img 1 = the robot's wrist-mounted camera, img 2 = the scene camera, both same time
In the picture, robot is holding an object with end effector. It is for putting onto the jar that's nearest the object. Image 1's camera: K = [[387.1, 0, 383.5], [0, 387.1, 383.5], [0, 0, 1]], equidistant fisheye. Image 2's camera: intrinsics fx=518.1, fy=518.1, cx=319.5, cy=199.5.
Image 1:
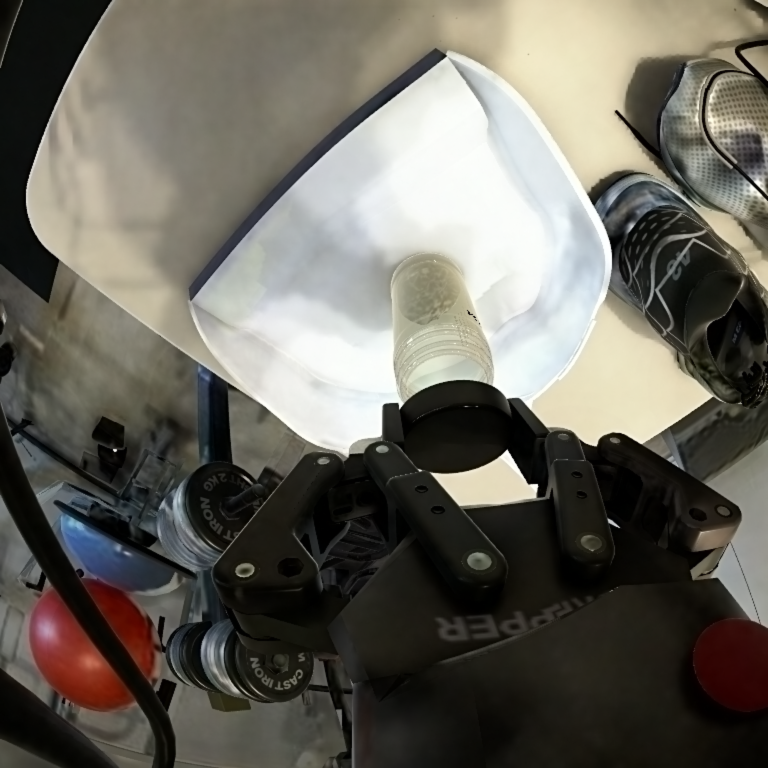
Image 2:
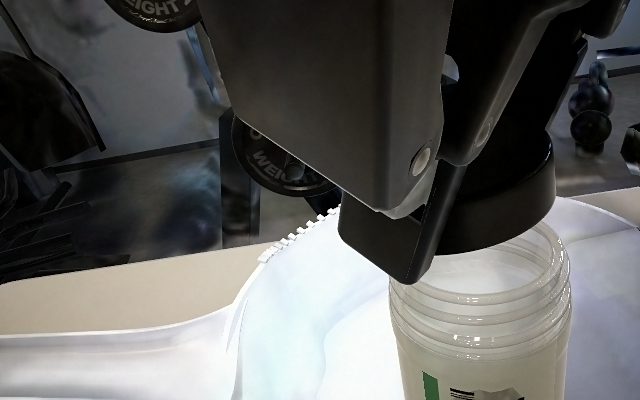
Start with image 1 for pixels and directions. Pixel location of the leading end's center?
(453, 419)
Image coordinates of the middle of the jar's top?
(447, 388)
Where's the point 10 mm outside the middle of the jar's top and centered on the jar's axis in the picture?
(450, 404)
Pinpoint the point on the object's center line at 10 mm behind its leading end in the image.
(456, 438)
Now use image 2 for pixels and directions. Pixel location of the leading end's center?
(447, 197)
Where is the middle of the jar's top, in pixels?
(473, 244)
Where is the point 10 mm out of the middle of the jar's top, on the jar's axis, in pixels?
(472, 211)
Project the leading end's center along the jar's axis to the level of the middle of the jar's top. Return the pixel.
(450, 240)
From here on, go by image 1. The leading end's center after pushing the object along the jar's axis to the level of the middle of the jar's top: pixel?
(449, 398)
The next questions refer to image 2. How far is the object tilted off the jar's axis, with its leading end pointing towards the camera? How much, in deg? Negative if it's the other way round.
1
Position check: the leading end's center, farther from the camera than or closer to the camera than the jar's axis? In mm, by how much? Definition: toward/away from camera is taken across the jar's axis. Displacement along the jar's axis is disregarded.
2 mm farther
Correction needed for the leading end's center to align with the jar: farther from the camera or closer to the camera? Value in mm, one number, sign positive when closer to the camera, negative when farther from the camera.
2
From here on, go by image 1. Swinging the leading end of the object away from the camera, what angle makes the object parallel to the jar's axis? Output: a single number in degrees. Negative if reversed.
5
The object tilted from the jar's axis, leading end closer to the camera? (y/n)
yes
